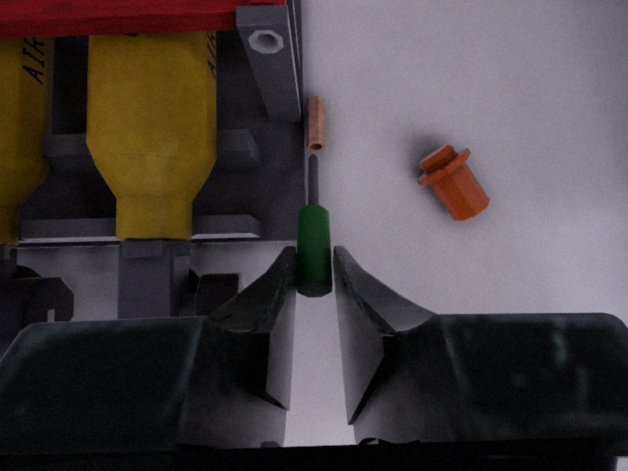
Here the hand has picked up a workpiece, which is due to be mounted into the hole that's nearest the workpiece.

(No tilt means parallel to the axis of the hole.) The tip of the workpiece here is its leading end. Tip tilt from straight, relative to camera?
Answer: 20.6° away from the camera.
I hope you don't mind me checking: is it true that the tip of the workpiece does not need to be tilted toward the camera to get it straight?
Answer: No
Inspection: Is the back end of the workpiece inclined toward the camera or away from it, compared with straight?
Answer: The back end is inclined 20.6° toward the camera.
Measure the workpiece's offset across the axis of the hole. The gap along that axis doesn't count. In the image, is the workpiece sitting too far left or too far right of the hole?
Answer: Left
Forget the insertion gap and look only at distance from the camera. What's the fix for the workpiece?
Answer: Move it toward the camera.
